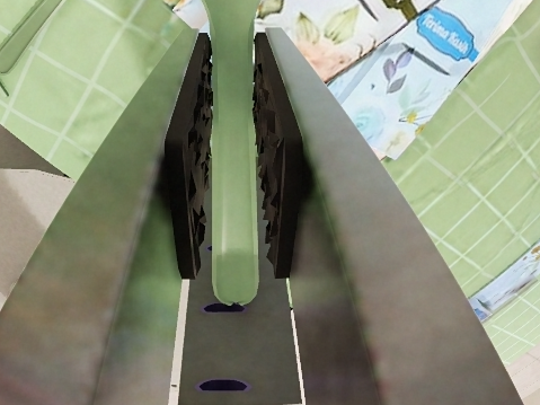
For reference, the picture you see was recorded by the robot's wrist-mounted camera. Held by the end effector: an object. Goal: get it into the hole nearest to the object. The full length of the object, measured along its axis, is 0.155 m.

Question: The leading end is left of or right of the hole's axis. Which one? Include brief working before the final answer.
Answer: Leading end at (235, 303), hole at (224, 307)
Gap along the axis ≈ 16.2 mm
Pushed straight in, it lands at (235, 328)
Its miss has a component of 11.2 px right
Scale that way ≈ 2.59 px/mm
Offset = 11.2 / 2.59 = 4.3 mm
Final answer: right

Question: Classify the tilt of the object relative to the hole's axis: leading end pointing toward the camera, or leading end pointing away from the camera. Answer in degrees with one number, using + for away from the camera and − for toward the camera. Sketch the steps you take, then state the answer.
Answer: Leading end at (235, 303)
50 mm back along its center line: (234, 191)
If it were straight, that would be at (233, 190)
The difference has a component of 1.7 px toward the camera
At about 2.21 px/mm, that's 1.7 / 2.21 = 0.8 mm
Its rear end leans asin(0.8 / 50) = 1° that way, so its leading end points away from the camera
Final answer: 1

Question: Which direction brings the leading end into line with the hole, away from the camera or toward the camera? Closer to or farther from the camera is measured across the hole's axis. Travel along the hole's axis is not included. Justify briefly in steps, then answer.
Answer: Leading end at (235, 303), hole at (224, 307)
Gap along the axis ≈ 16.2 mm
Pushed straight in, it lands at (235, 328)
Its miss has a component of 20.8 px toward the camera
Scale that way ≈ 2.04 px/mm
Offset = 20.8 / 2.04 = 10.2 mm
Final answer: away

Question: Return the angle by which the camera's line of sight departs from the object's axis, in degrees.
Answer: 36

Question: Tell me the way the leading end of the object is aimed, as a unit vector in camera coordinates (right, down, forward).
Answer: [0.01, 0.88, 0.47]

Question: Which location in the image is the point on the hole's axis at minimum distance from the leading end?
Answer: (222, 282)
